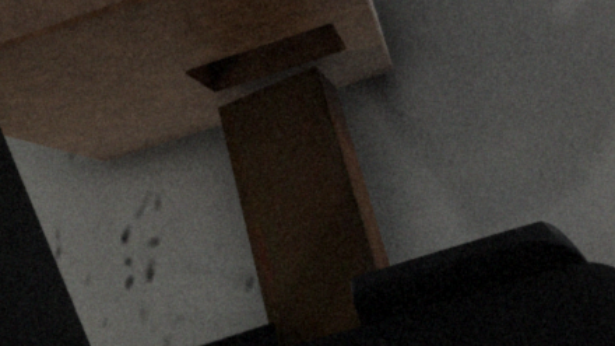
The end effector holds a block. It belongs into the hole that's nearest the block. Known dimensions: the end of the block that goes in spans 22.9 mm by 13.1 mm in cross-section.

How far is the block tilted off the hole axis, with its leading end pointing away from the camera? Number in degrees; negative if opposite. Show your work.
If it were straight, the block would be seen about 76° from end-on
It's seen about 63° from end-on
Its rear end leans 76 - 63 = 13° towards the camera, so its leading end points away from the camera
=> 13
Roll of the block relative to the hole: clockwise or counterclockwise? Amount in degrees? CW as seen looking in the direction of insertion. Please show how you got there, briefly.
Across its leading end, its midline runs from (230, 116) to (326, 76)
Matched to the hole, that would run from (228, 114) to (328, 78)
So it's rolled about 7° counterclockwise
=> 7° counterclockwise
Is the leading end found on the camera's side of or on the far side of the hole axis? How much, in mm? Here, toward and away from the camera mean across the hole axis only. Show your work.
Leading end at (277, 96), hole at (269, 60)
Gap along the axis ≈ 3.8 mm
Pushed straight in, it lands at (273, 79)
Its miss has a component of 20.0 px away from the camera
Scale that way ≈ 1.42 px/mm
Offset = 20.0 / 1.42 = 14.1 mm
=> 14.1 mm to the far side
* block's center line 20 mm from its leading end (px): (302, 184)
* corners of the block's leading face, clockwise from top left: (216, 107), (316, 64), (336, 86), (243, 126)
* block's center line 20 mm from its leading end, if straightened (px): (303, 189)
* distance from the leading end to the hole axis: 14.1 mm
